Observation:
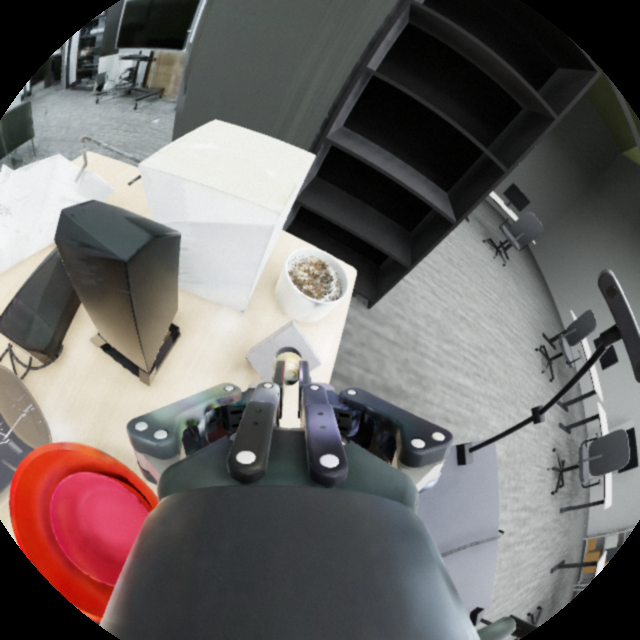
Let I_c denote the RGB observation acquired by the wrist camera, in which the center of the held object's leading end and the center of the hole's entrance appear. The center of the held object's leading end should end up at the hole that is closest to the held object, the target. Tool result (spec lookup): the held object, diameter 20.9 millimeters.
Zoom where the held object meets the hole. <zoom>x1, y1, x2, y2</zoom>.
<zoom>230, 300, 330, 400</zoom>
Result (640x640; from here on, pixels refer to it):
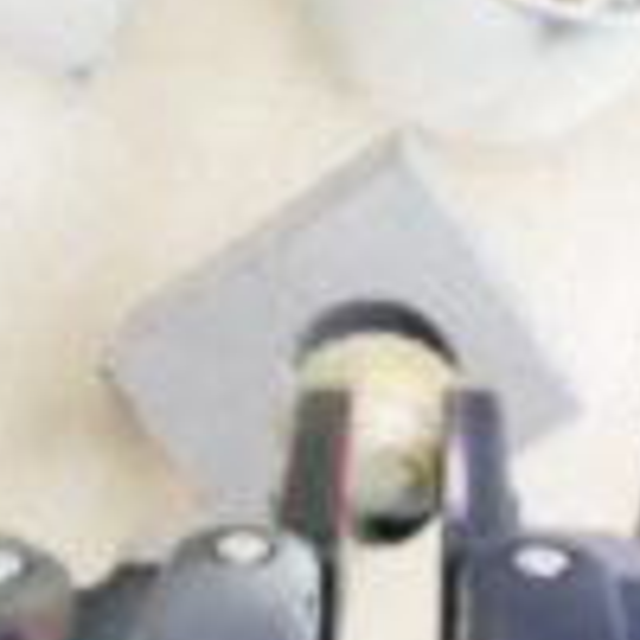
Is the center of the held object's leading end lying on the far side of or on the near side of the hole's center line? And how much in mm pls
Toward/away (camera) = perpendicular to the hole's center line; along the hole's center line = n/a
6.9 mm to the near side
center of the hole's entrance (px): (371, 384)
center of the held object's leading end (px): (374, 427)
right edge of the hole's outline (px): (460, 388)
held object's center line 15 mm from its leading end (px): (374, 469)
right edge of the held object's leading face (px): (471, 430)
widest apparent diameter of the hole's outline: 176 px
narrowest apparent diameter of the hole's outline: 168 px
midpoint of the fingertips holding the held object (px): (395, 482)
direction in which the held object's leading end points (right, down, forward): [-0.12, -0.11, 0.99]
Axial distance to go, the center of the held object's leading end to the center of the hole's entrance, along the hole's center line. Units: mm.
Hard to tell from this far: probably 27 to 50 mm. A closer look would help.
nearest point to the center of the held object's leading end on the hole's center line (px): (367, 486)
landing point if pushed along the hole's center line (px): (377, 334)
